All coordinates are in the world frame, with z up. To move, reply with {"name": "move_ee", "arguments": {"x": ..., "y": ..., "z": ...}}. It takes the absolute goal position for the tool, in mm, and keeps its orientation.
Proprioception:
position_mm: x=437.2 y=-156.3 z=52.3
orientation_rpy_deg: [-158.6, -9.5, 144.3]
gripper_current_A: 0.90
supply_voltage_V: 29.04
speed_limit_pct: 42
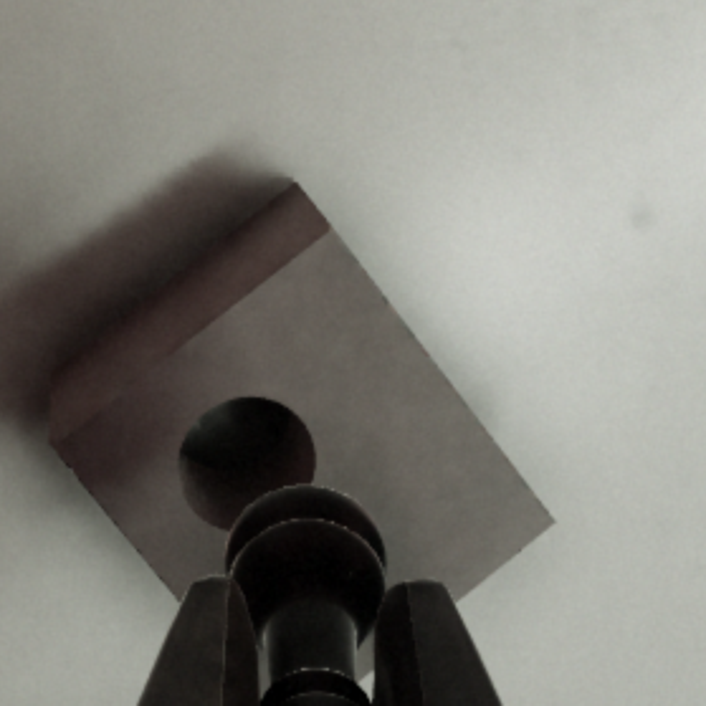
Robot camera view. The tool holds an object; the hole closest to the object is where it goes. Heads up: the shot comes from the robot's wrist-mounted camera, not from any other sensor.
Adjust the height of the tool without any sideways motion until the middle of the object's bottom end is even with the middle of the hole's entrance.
{"name": "move_ee", "arguments": {"x": 437.2, "y": -156.3, "z": 30.5}}
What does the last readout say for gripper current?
0.90 A
